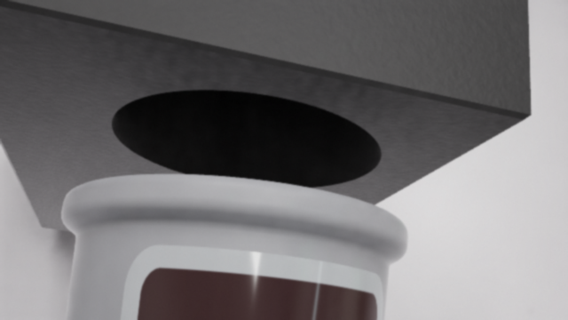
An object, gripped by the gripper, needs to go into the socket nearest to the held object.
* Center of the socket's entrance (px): (247, 148)
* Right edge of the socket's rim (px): (378, 165)
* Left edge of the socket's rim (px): (112, 131)
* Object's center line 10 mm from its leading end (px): (230, 291)
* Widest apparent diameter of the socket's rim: 271 px
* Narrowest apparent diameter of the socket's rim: 92 px
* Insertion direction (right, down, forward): [0.10, -0.94, 0.32]
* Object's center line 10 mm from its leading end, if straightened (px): (229, 290)
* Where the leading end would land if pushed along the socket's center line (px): (253, 104)
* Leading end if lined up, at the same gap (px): (235, 242)

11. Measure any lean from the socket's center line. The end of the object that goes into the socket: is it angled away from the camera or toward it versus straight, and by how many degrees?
Toward the camera, 3.1°

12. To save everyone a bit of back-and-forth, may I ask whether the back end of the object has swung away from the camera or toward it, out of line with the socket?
Away

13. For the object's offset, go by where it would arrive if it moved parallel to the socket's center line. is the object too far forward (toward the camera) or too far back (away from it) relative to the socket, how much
too far forward, 18.8 mm

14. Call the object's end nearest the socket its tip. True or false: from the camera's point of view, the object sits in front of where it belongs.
True

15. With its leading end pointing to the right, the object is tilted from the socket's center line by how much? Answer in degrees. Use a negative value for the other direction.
-0.9
